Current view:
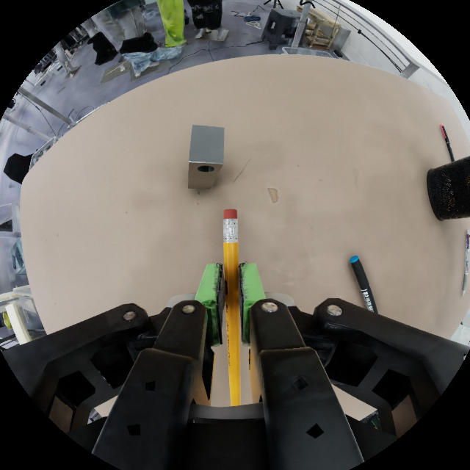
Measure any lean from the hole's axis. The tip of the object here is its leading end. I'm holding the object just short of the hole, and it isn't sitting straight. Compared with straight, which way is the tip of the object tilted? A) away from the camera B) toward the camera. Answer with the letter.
B
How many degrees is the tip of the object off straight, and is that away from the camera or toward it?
2°, toward the camera
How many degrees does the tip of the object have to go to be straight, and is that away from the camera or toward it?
2°, away from the camera
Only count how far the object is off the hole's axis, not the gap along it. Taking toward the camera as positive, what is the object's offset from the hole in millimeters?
7.0 mm
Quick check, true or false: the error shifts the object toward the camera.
True
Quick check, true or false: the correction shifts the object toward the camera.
False
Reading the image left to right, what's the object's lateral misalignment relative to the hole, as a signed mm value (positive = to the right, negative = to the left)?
+13.5 mm
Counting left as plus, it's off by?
-13.5 mm
